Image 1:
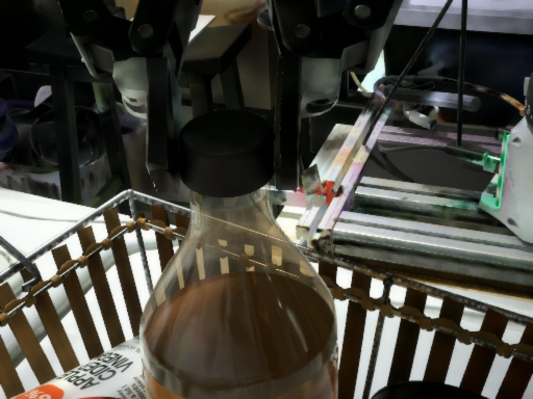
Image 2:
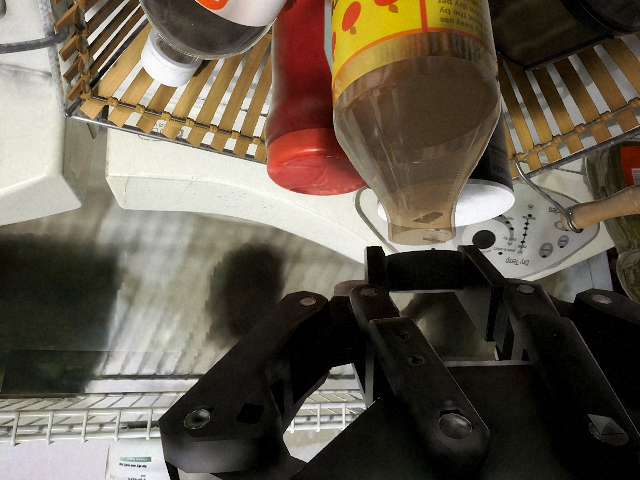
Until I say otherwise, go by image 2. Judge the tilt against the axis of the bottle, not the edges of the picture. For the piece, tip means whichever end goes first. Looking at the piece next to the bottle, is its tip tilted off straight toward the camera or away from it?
Its tip is tilted off toward the camera.
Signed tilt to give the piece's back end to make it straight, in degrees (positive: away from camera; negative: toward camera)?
-5°
